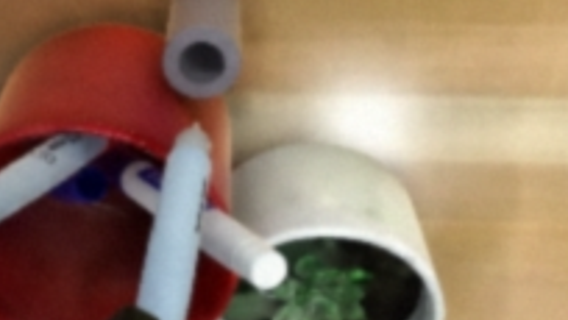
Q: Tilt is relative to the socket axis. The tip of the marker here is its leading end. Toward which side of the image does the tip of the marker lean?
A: Right
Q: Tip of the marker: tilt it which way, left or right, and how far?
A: 4° to the left
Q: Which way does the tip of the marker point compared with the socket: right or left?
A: Right
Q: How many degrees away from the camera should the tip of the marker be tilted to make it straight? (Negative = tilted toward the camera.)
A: 9°
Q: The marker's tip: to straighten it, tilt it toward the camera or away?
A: Away, by 9°.
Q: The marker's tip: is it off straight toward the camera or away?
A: Toward, by 9°.
